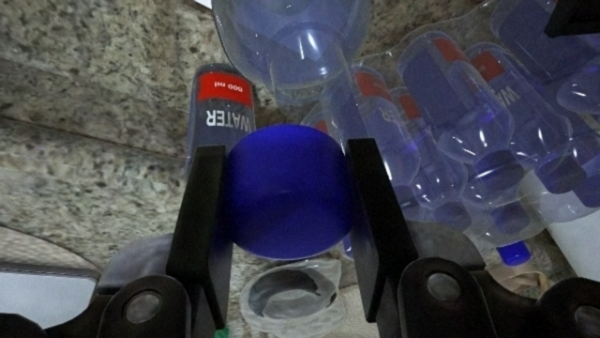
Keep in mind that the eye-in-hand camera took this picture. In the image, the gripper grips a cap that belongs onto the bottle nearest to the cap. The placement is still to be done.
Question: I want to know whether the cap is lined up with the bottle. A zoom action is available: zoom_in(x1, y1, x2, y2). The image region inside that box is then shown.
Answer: zoom_in(130, 0, 430, 300)
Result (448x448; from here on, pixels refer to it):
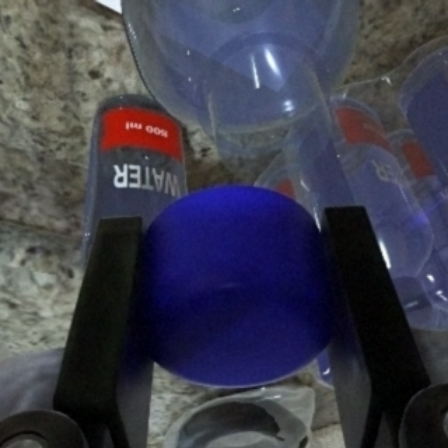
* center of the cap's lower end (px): (233, 251)
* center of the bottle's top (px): (272, 137)
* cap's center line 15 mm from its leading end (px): (237, 322)
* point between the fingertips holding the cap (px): (234, 252)
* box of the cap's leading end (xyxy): [143, 184, 321, 303]
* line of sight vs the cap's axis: 48.0°
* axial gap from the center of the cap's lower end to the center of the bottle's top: 0.0305 m
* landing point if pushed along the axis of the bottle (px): (216, 141)
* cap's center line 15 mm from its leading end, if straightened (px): (244, 323)

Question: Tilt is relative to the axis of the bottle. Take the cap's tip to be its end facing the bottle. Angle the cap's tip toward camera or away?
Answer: toward

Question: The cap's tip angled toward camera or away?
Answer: away

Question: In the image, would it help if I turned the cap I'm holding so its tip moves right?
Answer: No

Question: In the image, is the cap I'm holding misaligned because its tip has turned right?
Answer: Yes

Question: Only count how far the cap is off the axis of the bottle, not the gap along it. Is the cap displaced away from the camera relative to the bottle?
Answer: No

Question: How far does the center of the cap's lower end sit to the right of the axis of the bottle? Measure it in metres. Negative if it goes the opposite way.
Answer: -0.0119
